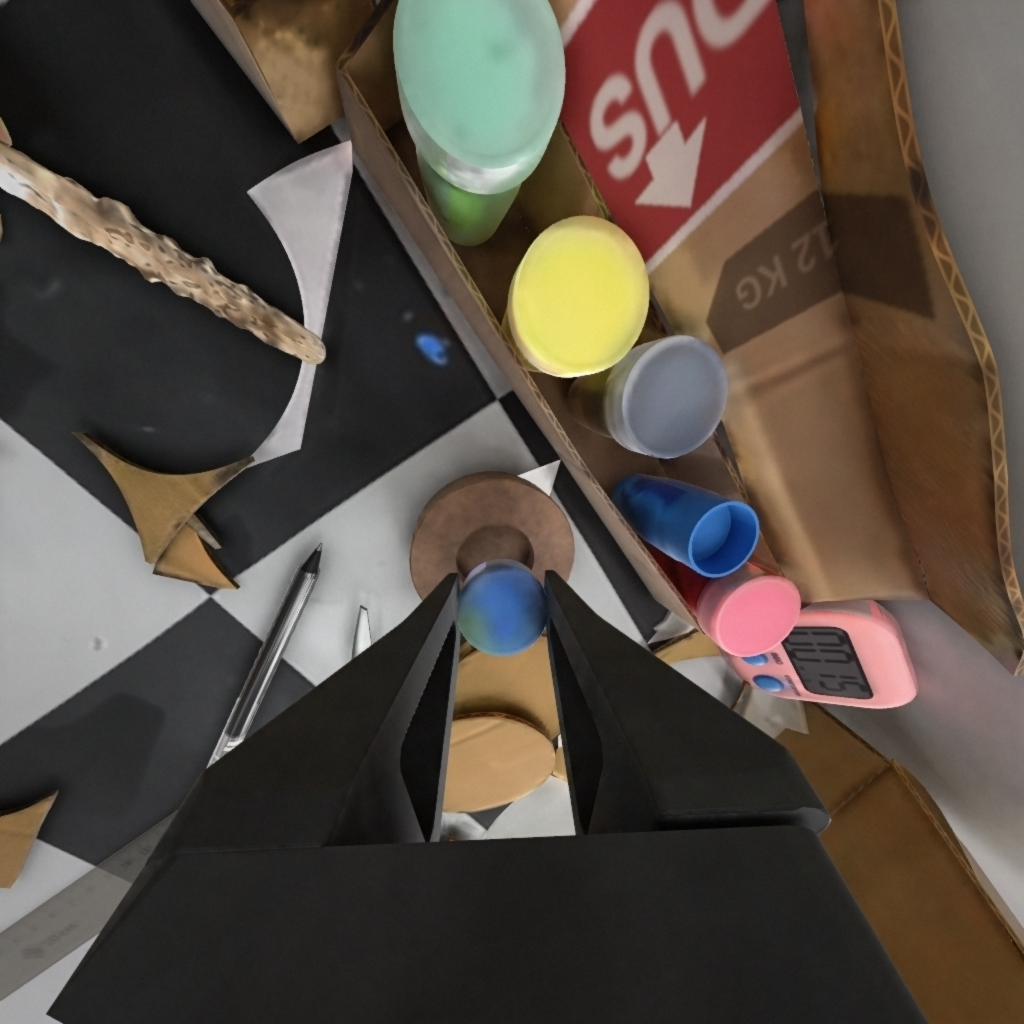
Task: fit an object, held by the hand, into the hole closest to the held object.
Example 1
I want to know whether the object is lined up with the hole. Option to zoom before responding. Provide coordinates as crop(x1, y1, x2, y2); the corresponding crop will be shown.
crop(390, 450, 600, 660)
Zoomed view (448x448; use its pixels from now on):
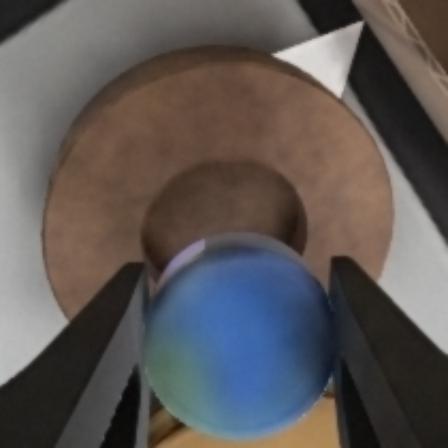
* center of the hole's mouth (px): [225, 236]
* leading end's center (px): [238, 320]
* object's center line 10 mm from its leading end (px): [240, 340]
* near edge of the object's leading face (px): [211, 235]
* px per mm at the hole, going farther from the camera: 5.2
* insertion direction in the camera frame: [-0.19, -0.29, 0.94]
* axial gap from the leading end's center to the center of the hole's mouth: 14.0 mm
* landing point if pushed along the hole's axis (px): [225, 279]
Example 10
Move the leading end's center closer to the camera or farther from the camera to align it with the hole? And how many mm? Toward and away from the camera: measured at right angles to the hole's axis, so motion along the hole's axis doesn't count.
closer, 7.8 mm
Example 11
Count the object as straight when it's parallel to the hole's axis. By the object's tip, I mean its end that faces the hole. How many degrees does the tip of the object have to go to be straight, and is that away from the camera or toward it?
16°, toward the camera
